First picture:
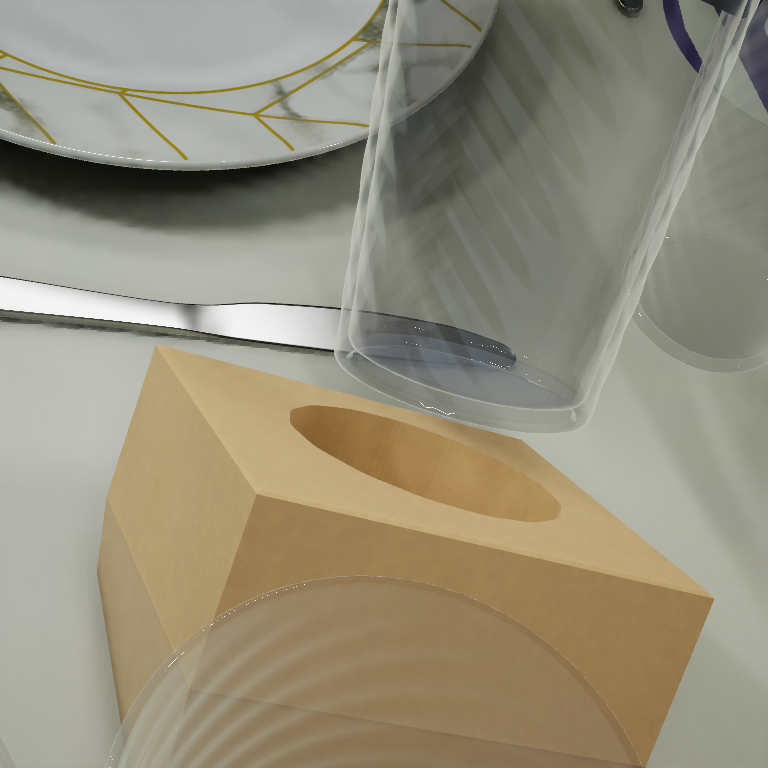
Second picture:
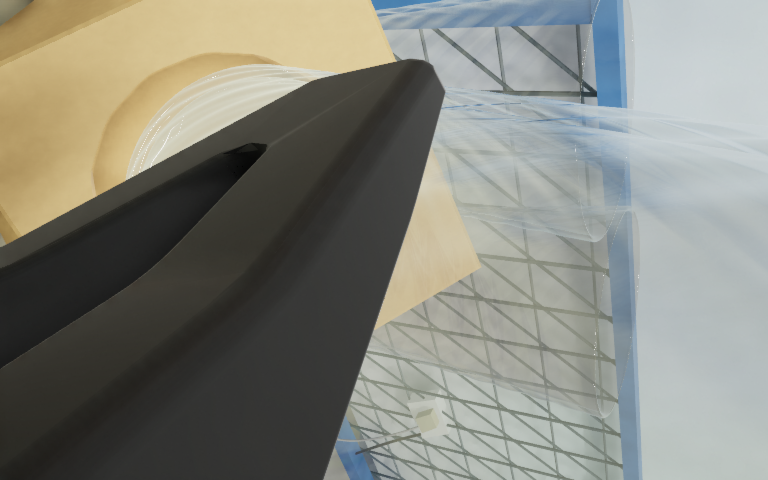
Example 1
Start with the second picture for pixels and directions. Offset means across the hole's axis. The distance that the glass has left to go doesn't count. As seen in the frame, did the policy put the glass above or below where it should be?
Above
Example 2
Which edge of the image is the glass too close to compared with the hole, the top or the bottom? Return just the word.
top
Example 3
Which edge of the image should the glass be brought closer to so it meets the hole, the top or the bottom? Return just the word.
bottom
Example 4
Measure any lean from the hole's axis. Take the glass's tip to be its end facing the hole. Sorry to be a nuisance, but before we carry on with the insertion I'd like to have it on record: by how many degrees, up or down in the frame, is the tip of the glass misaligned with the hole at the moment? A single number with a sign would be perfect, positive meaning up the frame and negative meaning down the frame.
+4.7°
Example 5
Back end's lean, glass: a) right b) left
a
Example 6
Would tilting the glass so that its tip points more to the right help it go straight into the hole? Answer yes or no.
yes
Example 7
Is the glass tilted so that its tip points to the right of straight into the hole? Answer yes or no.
no
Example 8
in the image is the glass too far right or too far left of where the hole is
too far right
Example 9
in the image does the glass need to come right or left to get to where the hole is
left
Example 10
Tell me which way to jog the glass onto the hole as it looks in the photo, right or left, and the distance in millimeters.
Left, 3.2 millimeters
